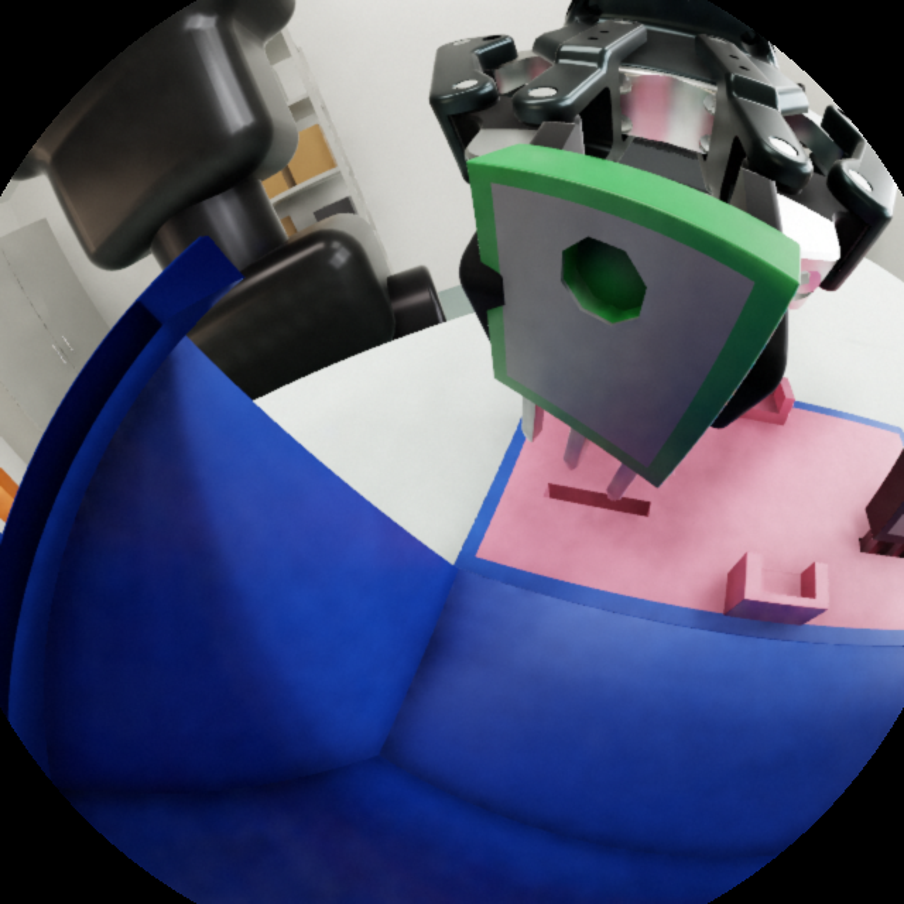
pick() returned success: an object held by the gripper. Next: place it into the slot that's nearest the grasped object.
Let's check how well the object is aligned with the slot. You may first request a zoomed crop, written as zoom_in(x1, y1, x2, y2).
zoom_in(300, 120, 840, 660)
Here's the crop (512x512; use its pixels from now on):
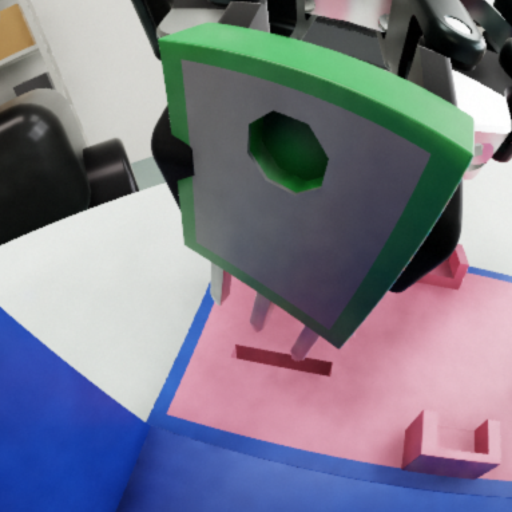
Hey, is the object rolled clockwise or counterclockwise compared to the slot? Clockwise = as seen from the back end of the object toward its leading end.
clockwise
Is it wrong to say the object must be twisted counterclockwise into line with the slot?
No
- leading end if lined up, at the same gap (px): [283, 325]
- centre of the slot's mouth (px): [281, 360]
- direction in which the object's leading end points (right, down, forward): [0.16, 0.47, 0.87]
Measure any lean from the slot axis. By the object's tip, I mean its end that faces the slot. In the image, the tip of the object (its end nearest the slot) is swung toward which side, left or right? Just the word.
left
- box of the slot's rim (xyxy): [231, 346, 331, 375]
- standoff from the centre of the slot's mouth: 13.1 mm
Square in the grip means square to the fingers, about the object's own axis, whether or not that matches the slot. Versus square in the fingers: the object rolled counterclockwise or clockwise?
clockwise
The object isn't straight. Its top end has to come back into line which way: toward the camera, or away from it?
away
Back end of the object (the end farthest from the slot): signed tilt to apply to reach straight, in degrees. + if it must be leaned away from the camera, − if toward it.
12°
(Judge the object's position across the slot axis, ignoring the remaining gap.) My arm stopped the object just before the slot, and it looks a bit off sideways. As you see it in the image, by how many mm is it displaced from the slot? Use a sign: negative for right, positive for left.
+5.8 mm
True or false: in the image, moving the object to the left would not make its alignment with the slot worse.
False
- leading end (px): [256, 329]
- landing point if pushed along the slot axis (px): [257, 363]
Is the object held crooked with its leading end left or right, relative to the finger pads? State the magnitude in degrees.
left, 1°
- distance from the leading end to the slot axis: 5.9 mm
